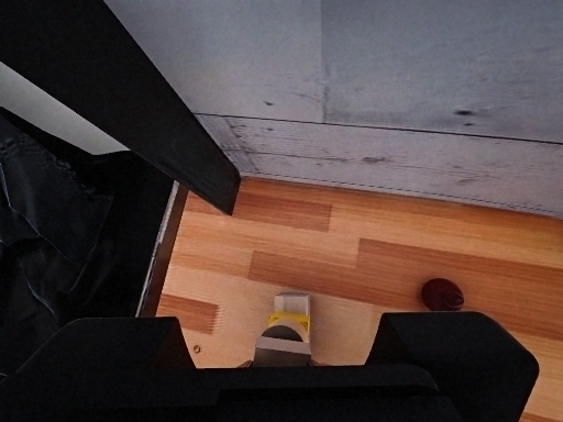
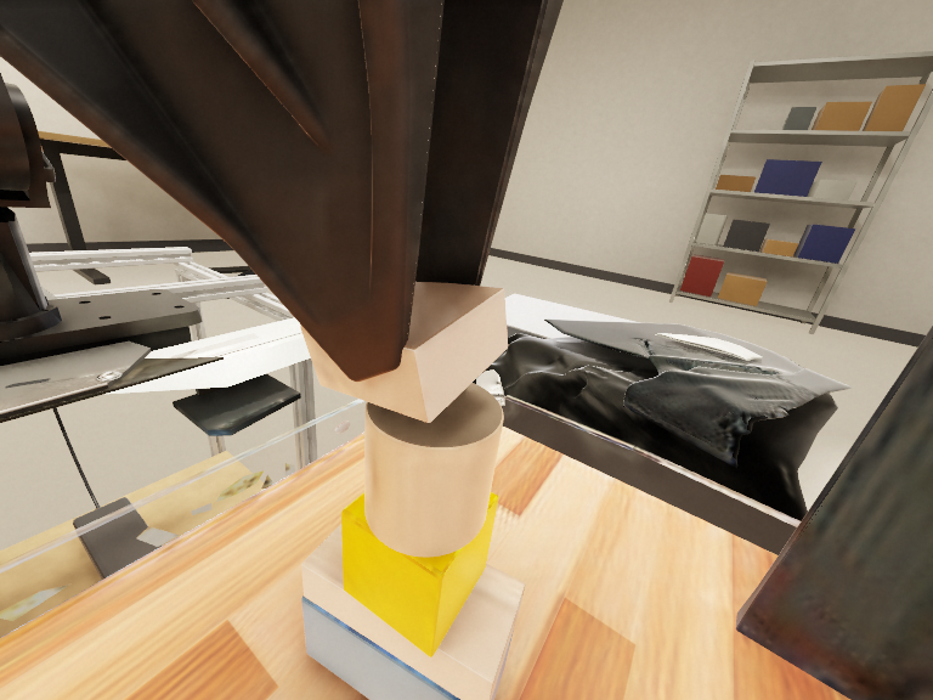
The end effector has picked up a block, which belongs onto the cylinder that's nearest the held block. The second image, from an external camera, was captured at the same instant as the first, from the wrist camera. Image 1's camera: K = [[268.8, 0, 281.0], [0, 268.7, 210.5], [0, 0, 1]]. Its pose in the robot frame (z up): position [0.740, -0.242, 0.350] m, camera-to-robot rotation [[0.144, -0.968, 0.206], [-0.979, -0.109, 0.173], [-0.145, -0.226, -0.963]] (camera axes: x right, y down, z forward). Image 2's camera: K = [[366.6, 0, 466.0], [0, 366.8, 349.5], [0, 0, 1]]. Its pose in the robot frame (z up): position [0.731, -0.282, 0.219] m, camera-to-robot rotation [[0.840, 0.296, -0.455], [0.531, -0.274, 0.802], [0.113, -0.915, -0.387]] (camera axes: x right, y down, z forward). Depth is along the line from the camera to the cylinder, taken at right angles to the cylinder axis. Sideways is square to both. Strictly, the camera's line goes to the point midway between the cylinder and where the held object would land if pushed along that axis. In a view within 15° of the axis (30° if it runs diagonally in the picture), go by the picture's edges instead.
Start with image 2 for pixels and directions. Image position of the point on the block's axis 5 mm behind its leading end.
(414, 346)
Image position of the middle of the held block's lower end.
(418, 366)
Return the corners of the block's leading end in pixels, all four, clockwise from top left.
(319, 387), (411, 329), (509, 348), (429, 425)
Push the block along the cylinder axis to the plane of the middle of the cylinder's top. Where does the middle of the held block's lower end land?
(415, 398)
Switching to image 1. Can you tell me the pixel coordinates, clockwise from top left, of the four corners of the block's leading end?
(257, 335), (308, 342), (301, 395), (249, 388)
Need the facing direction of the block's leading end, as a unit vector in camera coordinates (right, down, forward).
[-0.02, 0.06, 1.00]
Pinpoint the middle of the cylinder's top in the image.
(280, 351)
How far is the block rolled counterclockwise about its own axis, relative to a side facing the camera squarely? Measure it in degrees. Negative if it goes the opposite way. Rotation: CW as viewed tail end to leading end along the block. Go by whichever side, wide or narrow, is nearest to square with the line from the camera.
-10
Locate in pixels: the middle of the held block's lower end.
(279, 365)
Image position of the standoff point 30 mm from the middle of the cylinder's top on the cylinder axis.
(271, 368)
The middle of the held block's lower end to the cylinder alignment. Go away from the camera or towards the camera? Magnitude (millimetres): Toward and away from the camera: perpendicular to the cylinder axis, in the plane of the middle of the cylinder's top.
4.1 mm towards
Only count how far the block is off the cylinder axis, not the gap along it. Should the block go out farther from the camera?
No
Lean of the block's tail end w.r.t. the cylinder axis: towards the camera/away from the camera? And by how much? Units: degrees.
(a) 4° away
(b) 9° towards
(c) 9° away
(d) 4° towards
a
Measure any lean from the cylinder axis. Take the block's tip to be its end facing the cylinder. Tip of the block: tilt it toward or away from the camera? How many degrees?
Away, 4°
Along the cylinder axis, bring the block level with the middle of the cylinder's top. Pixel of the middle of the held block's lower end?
(281, 360)
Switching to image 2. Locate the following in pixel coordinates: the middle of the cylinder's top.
(436, 404)
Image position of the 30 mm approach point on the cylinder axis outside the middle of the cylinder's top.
(448, 269)
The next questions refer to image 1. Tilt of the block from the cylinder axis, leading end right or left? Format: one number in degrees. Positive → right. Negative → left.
-13
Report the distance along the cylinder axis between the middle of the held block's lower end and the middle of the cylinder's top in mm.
8.0 mm
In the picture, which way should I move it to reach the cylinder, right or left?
left
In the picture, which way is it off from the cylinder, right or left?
right
